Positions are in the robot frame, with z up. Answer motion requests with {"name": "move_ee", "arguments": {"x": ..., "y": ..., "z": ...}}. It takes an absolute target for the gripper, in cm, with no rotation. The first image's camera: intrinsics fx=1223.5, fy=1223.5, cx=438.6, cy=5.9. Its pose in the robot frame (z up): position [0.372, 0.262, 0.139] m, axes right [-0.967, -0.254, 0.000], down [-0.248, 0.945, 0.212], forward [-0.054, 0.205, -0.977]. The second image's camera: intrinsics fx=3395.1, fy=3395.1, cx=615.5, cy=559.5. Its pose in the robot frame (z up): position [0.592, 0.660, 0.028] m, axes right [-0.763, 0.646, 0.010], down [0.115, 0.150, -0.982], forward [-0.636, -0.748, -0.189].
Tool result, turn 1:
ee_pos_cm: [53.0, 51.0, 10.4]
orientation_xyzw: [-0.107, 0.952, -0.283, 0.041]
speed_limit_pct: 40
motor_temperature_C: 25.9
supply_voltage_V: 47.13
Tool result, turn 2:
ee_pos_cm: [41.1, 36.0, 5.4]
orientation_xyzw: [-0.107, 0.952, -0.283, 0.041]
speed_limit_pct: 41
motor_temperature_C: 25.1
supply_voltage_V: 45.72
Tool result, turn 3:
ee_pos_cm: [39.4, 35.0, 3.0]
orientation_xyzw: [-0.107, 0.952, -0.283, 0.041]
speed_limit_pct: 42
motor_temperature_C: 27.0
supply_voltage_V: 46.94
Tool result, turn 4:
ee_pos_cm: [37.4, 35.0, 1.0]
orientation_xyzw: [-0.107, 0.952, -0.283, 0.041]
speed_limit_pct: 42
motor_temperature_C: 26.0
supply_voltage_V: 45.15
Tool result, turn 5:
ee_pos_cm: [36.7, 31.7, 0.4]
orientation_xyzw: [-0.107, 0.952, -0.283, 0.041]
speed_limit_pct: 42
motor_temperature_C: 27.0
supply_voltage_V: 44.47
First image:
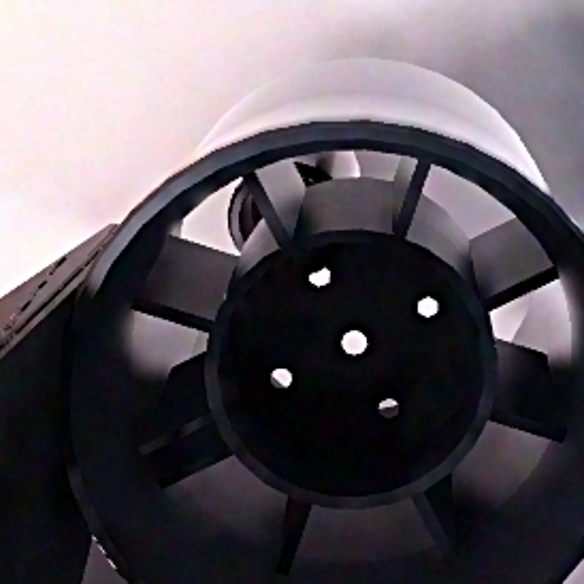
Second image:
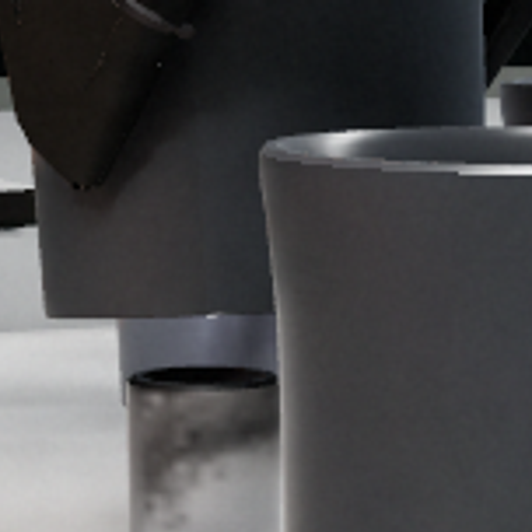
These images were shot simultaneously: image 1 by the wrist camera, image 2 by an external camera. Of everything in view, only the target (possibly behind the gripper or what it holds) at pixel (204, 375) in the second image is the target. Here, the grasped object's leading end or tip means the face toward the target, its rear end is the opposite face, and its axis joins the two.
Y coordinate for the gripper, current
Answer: 31.7 cm
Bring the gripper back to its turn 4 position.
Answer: {"name": "move_ee", "arguments": {"x": 37.4, "y": 35.0, "z": 1.0}}
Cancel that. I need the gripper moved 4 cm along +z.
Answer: {"name": "move_ee", "arguments": {"x": 36.7, "y": 31.7, "z": 4.4}}
